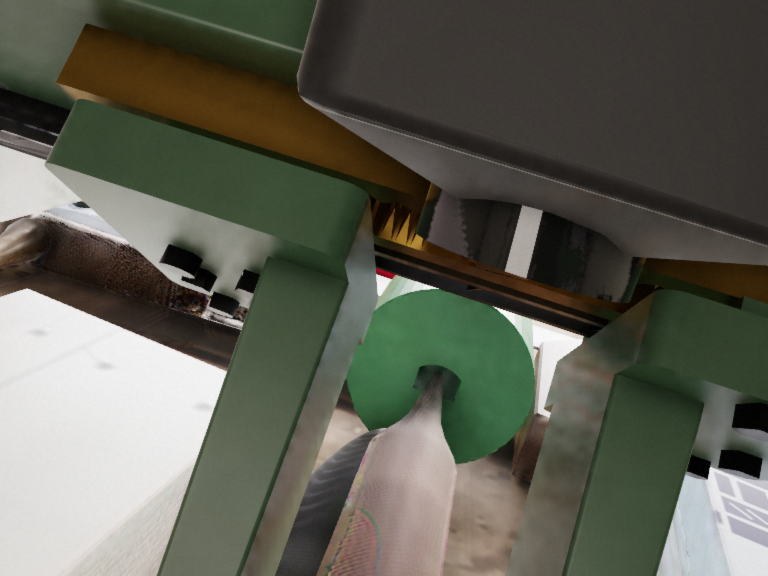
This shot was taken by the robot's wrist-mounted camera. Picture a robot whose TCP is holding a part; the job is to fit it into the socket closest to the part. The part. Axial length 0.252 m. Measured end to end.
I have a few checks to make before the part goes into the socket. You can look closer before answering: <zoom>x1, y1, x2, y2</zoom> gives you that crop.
<zoom>400, 310, 500, 410</zoom>
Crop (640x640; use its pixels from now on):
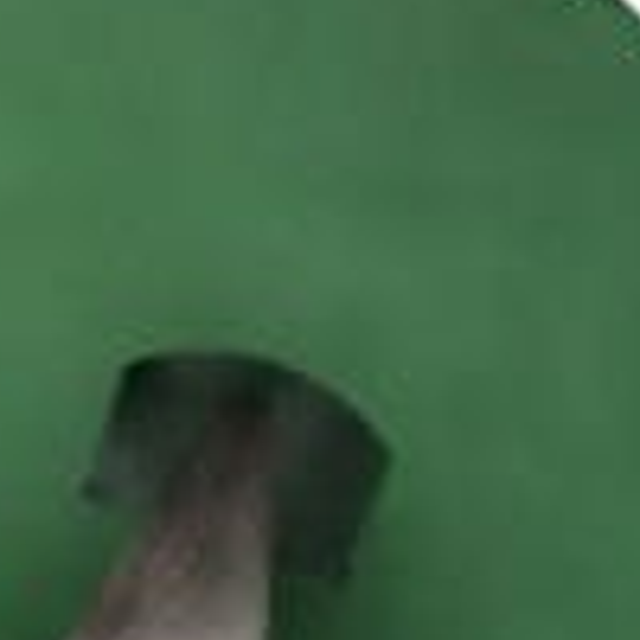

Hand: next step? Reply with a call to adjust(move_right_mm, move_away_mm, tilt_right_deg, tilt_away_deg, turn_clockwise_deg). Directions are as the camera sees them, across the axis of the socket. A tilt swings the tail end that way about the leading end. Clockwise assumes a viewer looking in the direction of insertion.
adjust(0.2, 1.6, 0, 0, 0)

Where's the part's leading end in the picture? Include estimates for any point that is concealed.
[245, 429]

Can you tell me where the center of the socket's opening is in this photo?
[243, 452]

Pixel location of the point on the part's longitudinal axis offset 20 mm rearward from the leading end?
[192, 601]

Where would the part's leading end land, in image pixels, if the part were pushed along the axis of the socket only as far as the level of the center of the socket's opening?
[247, 421]
